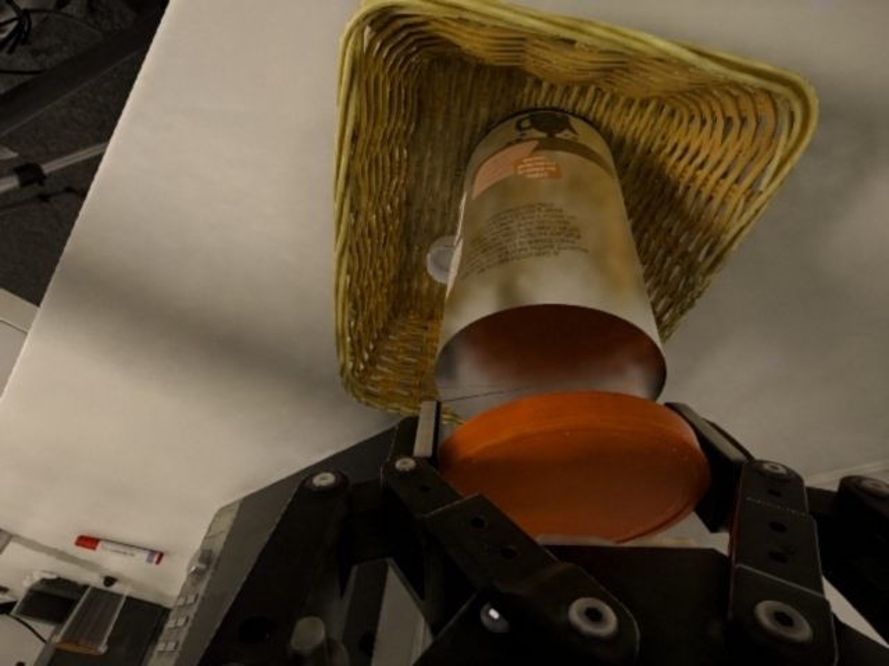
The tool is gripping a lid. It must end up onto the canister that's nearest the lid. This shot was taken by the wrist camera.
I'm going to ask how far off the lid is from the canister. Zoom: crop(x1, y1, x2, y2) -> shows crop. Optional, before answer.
crop(370, 196, 840, 666)
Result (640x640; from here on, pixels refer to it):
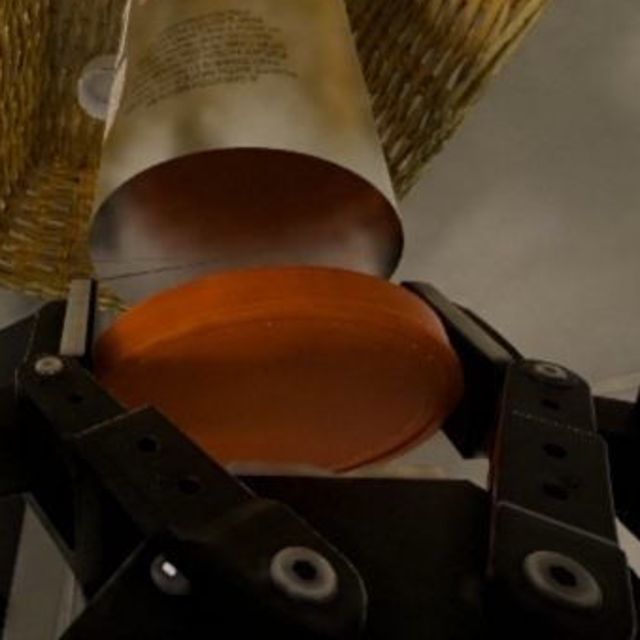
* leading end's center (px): x=259, y=376
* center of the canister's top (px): x=238, y=257
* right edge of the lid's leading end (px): x=443, y=359
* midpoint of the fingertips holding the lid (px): x=236, y=301
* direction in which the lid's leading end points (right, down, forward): [0.00, -0.69, 0.72]
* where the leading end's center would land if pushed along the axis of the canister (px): x=253, y=276
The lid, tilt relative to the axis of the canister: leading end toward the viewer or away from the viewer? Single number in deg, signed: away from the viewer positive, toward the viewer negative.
+3
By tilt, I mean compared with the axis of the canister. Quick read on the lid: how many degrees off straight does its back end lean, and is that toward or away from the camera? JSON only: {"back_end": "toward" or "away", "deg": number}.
{"back_end": "toward", "deg": 3}
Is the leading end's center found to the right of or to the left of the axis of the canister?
right
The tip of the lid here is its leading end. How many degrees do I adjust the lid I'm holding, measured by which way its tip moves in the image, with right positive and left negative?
7°
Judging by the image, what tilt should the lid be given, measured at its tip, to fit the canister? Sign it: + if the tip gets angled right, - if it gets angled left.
7°
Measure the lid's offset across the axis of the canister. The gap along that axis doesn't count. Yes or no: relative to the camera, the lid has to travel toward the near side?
Yes
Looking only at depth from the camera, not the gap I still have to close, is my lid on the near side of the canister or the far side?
It's on the far side.
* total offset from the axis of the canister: 9 mm
